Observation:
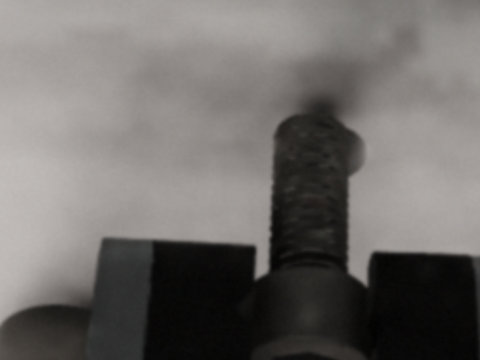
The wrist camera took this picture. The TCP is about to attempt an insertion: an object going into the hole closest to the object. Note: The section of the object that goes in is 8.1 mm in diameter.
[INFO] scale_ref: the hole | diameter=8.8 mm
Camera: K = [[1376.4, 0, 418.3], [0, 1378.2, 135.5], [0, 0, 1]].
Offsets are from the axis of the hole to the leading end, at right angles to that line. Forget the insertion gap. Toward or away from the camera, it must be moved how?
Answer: Away from the camera

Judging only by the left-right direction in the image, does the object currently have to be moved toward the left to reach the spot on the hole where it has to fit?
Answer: No

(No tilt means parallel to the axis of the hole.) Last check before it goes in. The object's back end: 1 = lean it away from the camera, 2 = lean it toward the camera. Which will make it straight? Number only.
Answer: 2

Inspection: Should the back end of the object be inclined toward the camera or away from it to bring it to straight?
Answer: The back end should be inclined 10° toward the camera.

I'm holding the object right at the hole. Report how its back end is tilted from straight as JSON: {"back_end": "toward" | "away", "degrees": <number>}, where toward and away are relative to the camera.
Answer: {"back_end": "away", "degrees": 10}
